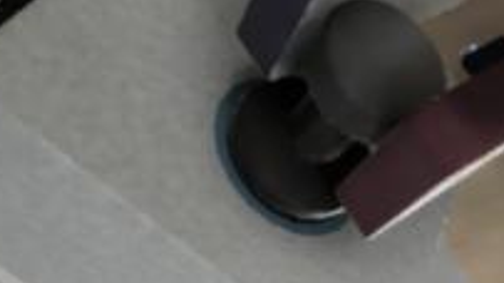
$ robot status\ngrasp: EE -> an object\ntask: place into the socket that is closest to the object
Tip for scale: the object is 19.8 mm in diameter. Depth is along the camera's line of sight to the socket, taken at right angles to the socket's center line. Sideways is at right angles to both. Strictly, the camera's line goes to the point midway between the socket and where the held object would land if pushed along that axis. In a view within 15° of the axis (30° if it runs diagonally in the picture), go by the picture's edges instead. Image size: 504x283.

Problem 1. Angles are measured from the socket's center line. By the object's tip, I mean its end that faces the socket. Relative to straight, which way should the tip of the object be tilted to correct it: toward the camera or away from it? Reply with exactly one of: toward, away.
toward
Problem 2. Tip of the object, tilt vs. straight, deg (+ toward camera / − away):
-8°
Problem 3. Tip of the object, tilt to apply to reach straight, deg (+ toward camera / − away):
8°
